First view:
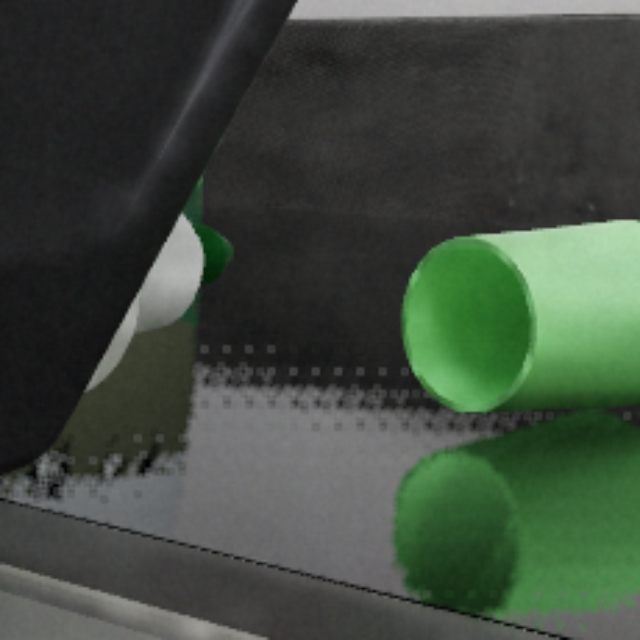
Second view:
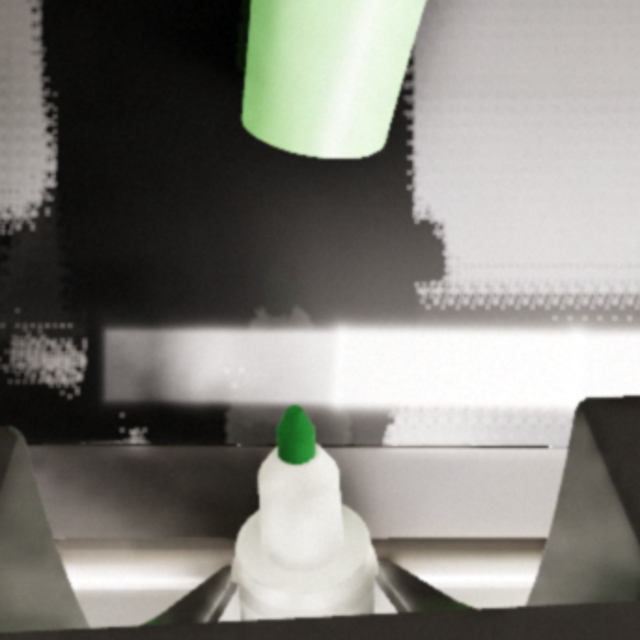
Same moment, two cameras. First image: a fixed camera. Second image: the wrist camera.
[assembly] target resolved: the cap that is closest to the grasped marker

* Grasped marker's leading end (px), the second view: [293, 408]
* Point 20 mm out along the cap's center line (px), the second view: [284, 292]
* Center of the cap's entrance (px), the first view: [466, 325]
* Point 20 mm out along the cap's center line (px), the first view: [304, 336]
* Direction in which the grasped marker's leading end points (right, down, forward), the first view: [0.48, -0.10, 0.87]
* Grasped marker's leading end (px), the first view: [225, 251]
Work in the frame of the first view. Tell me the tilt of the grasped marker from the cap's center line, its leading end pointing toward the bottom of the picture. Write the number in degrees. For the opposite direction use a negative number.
-4
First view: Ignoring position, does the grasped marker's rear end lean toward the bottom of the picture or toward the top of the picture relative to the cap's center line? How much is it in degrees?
Down, 4°
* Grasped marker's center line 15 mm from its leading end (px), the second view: [301, 514]
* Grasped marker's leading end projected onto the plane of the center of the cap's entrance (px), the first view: [490, 248]
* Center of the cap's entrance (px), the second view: [313, 129]
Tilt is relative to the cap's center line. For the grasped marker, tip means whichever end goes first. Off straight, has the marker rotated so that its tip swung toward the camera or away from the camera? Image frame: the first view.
Away from the camera
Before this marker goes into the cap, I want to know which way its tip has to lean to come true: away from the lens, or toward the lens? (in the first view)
Toward the lens
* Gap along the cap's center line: 30.6 mm
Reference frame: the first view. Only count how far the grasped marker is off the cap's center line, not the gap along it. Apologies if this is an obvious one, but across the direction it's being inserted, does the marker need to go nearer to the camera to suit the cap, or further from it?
further
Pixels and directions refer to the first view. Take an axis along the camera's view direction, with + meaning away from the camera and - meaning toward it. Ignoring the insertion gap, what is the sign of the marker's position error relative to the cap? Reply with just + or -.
-
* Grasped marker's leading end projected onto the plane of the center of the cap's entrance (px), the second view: [340, 157]
